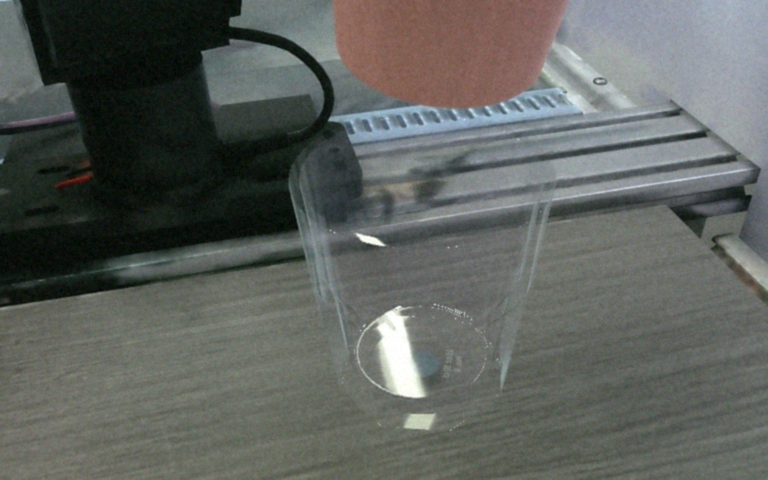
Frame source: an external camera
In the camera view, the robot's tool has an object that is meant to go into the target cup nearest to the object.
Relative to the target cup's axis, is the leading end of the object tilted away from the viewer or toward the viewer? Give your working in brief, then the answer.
If it were straight, the object would be seen about 69° from end-on
It's seen about 60° from end-on
Its top leans 69 - 60 = 9° toward the viewer, so its leading end points away from the viewer
Final answer: away

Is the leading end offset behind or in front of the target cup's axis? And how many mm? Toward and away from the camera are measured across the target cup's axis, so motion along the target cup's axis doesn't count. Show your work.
Leading end at (438, 54), target cup at (420, 170)
Gap along the axis ≈ 34.1 mm
Pushed straight in, it lands at (436, 155)
Its miss has a component of 15.0 px away from the viewer
Scale that way ≈ 1.55 px/mm
Offset = 15.0 / 1.55 = 9.7 mm
Final answer: behind, 9.7 mm

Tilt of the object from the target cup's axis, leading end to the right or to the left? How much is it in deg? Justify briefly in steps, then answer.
Leading end at (438, 54)
10 mm back along its center line: (442, 23)
If it were straight, that would be at (438, 21)
The difference has a component of 4.0 px to the right
At about 3.47 px/mm, that's 4.0 / 3.47 = 1.2 mm
Its top leans asin(1.2 / 10) = 7° that way, so its leading end points to the left
Final answer: left, 7°

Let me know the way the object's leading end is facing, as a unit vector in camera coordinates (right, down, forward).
[-0.08, 0.71, 0.70]

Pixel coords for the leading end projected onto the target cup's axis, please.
(421, 67)
